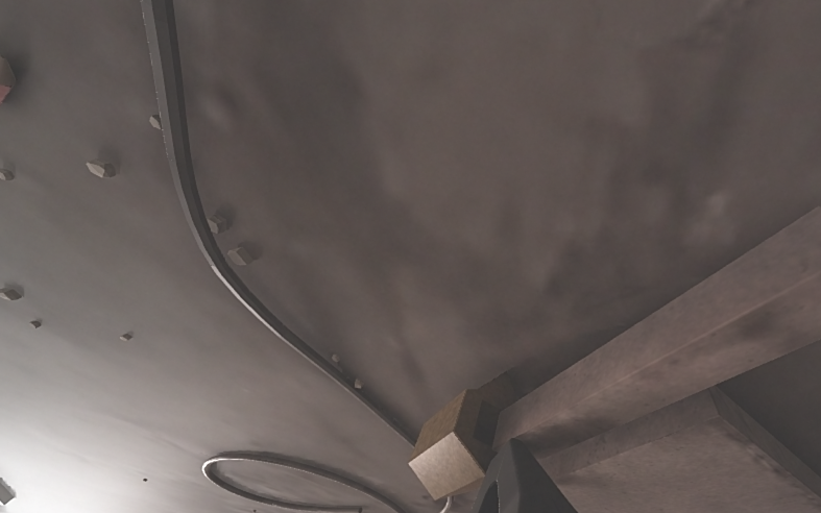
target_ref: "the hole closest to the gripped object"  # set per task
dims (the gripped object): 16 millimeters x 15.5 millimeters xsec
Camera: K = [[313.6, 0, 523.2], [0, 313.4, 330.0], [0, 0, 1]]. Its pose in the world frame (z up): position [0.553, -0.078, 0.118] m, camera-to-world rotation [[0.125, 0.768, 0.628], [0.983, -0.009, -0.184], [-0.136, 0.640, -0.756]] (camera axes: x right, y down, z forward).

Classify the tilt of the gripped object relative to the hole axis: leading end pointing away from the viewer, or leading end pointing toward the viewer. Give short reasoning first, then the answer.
If it were straight, the gripped object would be seen about 43° from end-on
It's seen about 41° from end-on
Its back end leans 43 - 41 = 2° toward the viewer, so its leading end points away from the viewer
Final answer: away
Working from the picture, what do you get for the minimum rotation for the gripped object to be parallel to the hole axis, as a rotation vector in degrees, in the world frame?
[-1, -1, 0]
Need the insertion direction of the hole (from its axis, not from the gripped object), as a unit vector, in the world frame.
[0.69, -0.72, 0.00]
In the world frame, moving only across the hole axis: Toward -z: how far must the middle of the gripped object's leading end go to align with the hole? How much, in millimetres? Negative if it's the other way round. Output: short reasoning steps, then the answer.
Move toward the bottom of the picture ≈ -7.0 mm, along [0.55, 0.53, 0.65]
Move away from the viewer ≈ -3.4 mm, along [0.47, 0.45, -0.76]
z: -7.0 × 0.65 + -3.4 × -0.76 = -2.0 mm
Final answer: 2.0
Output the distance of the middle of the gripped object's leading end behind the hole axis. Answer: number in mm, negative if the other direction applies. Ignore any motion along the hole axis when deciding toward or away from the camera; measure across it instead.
3.4
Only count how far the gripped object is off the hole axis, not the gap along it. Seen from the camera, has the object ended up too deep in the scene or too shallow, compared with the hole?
Too deep
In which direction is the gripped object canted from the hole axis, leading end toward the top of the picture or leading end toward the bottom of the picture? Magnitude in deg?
up, 1°
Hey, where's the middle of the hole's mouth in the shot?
(495, 426)
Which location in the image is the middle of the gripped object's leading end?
(512, 438)
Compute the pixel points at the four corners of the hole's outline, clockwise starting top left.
(482, 399), (515, 417), (510, 455), (472, 437)
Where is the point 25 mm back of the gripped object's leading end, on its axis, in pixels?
(556, 414)
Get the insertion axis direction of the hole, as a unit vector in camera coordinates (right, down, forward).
[-0.62, 0.54, 0.57]
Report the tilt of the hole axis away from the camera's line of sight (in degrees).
41°
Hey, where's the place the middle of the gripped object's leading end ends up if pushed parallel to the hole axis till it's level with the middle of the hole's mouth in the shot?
(510, 440)
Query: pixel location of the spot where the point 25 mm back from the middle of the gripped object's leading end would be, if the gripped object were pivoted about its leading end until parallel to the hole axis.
(557, 413)
